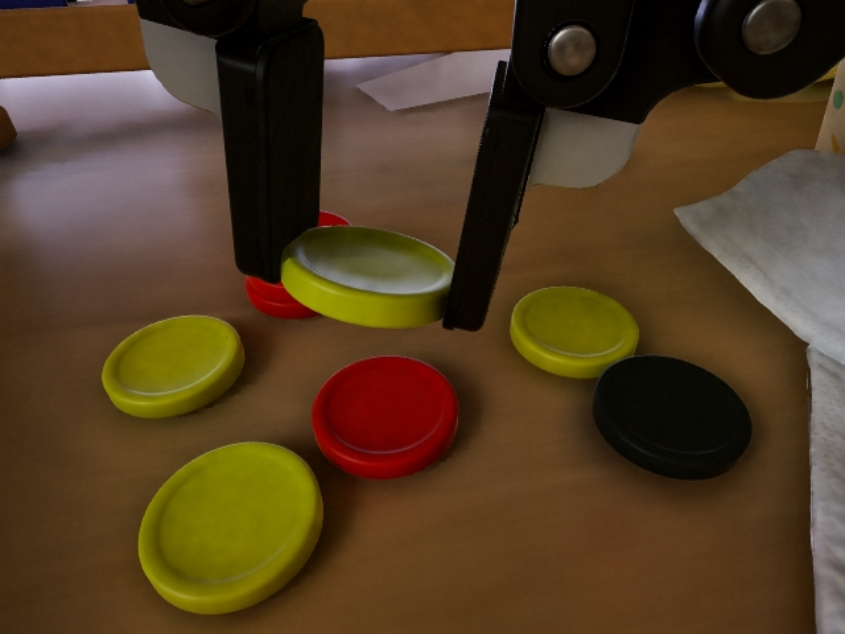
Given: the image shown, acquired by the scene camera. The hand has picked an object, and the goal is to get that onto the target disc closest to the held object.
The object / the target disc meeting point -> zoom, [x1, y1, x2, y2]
[230, 190, 600, 560]
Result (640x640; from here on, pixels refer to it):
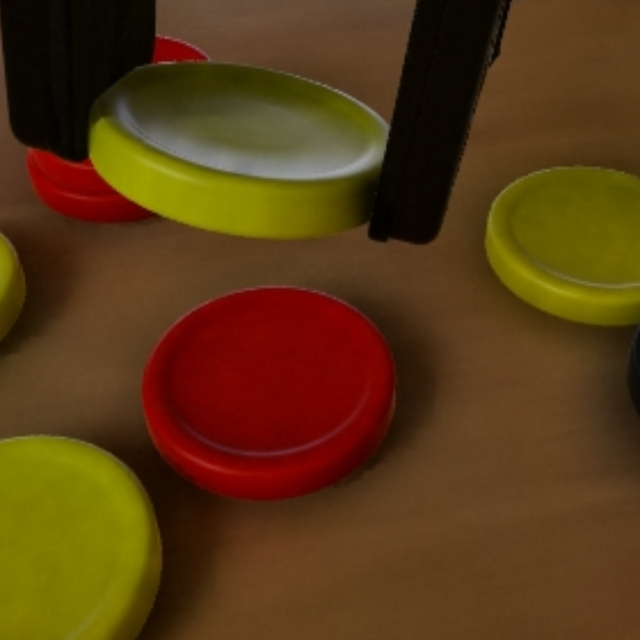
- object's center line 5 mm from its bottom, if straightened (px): [239, 124]
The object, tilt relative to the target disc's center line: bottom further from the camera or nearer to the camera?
nearer
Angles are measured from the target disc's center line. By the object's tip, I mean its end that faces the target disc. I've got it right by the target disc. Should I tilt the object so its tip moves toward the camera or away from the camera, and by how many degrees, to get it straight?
Tip away from the camera, 9.2°
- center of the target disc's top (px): [268, 368]
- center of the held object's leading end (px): [243, 165]
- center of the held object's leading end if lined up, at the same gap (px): [251, 163]
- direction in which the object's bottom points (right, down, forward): [-0.19, 0.87, 0.46]
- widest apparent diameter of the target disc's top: 254 px
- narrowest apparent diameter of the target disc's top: 189 px
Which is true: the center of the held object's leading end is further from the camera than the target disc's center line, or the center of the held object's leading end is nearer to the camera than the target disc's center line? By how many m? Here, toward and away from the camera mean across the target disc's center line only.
nearer, 0.0001 m
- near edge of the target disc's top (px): [278, 474]
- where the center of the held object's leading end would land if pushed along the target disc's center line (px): [262, 369]
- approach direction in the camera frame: [0.02, 0.78, 0.62]
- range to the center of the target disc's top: 11.9 cm
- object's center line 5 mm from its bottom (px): [250, 121]
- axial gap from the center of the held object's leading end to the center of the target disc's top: 0.0312 m
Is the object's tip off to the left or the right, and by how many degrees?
The left, 13.3°
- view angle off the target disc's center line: 42.7°
